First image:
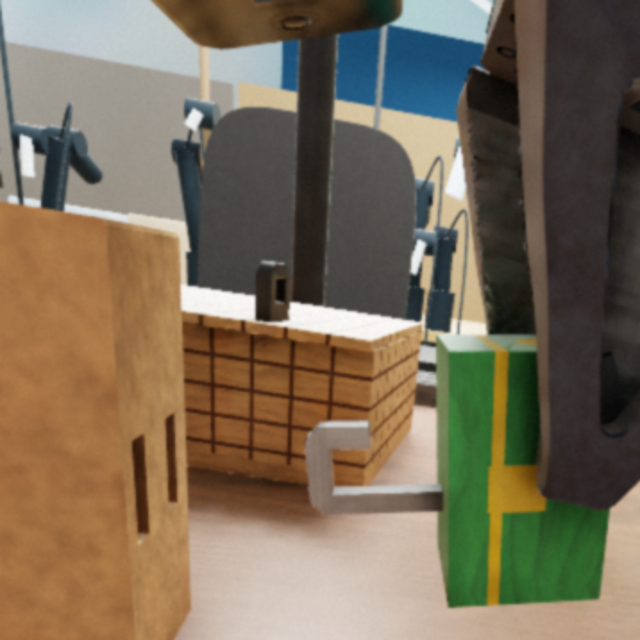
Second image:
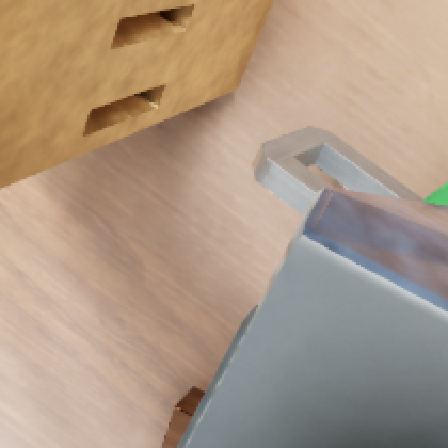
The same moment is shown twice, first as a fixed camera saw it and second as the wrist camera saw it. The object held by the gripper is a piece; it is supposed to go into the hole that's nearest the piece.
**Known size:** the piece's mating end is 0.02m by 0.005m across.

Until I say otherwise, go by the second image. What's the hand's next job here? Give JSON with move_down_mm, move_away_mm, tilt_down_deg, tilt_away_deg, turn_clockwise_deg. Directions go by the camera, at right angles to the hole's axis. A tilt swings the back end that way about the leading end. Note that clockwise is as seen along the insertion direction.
{"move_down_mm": -6.0, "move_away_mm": 0.1, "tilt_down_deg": -4, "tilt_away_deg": 6, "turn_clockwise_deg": 0}
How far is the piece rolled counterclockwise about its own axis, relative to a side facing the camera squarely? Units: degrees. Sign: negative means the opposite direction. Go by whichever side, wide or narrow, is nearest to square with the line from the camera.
31
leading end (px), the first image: [308, 469]
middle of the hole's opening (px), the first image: [171, 462]
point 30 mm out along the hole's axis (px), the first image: [313, 474]
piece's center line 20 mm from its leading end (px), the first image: [401, 467]
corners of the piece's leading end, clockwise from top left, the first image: [306, 428], [313, 501], [310, 510], [303, 434]
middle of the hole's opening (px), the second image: [155, 25]
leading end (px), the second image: [281, 144]
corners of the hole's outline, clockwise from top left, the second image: [119, 18], [195, 4], [185, 31], [109, 49]
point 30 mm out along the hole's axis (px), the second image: [304, 116]
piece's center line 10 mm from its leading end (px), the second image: [327, 178]
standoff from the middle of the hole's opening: 29.3 mm
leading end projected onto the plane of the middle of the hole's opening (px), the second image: [135, 54]
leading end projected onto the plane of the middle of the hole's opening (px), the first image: [162, 456]
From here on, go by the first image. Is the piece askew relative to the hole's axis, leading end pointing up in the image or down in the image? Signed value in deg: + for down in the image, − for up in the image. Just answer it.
7
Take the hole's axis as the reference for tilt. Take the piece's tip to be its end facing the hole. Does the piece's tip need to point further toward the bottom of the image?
No
